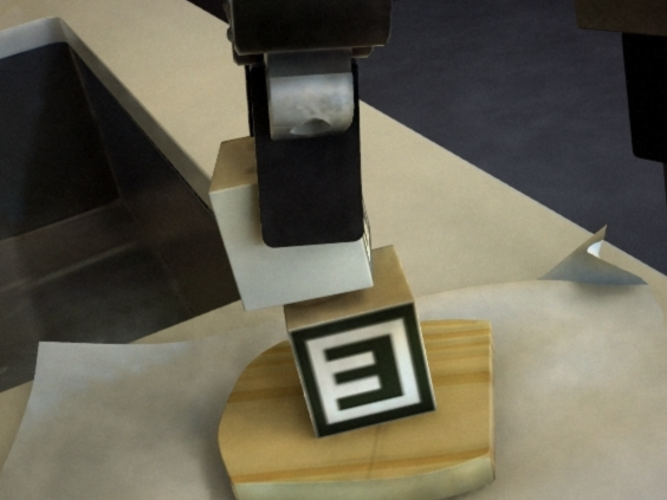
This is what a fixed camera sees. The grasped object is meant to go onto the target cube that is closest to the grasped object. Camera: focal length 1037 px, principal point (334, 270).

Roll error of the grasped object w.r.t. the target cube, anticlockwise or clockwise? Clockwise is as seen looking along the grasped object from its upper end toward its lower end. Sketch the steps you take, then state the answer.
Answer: Across its lower end, its midline runs from (249, 281) to (372, 256)
Matched to the target cube, that would run from (249, 284) to (371, 253)
So it's rolled about 6° clockwise
Answer: clockwise
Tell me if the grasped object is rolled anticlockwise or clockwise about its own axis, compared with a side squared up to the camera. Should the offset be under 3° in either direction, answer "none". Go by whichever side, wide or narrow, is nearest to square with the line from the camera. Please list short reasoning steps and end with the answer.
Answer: Across its lower end, its midline runs from (249, 281) to (372, 256)
Square to the camera, that would run from (249, 285) to (371, 252)
So it's rolled about 8° clockwise
Answer: clockwise
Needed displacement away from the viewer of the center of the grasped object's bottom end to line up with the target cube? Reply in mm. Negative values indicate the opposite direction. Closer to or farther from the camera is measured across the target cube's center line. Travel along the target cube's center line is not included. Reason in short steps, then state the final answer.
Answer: Lower end at (310, 269), target cube at (342, 284)
Gap along the axis ≈ 4.0 mm
Pushed straight on, it lands at (314, 283)
Its miss has a component of 7.6 px away from the viewer
Scale that way ≈ 2.01 px/mm
Offset = 7.6 / 2.01 = 3.8 mm
Answer: -3.8
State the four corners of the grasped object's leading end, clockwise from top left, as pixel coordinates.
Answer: (253, 252), (370, 229), (374, 287), (244, 313)
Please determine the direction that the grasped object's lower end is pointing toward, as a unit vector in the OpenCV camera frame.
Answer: [0.22, 0.86, 0.46]
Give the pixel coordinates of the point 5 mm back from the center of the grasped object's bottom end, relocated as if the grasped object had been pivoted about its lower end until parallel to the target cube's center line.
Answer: (305, 250)
